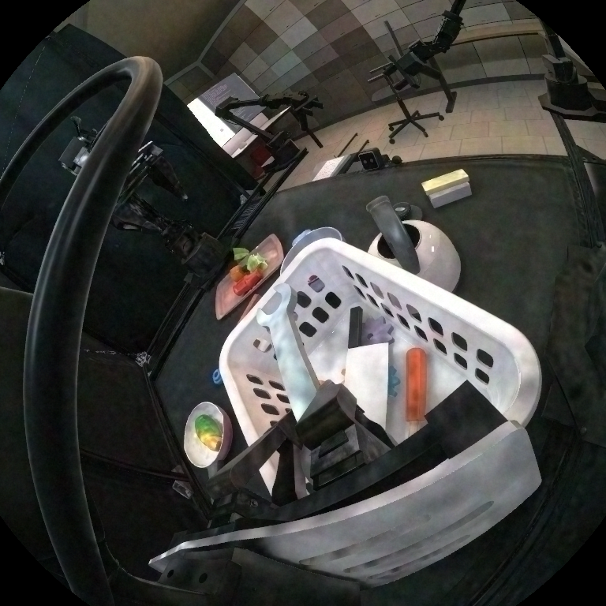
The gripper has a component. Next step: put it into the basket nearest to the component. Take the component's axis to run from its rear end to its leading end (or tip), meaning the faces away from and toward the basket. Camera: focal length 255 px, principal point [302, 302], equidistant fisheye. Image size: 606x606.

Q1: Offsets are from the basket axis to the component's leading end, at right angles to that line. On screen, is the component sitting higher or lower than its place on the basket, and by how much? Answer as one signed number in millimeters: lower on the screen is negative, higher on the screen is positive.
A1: -8.0 mm
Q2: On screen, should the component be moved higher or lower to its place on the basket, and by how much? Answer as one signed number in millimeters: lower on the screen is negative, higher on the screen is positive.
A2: +8.0 mm
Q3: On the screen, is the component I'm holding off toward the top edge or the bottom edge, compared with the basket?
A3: bottom
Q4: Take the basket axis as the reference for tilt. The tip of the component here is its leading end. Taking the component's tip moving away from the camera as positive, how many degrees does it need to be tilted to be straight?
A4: 3.8°
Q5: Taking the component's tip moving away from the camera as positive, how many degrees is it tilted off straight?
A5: -3.8°
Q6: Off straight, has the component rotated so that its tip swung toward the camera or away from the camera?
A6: Toward the camera
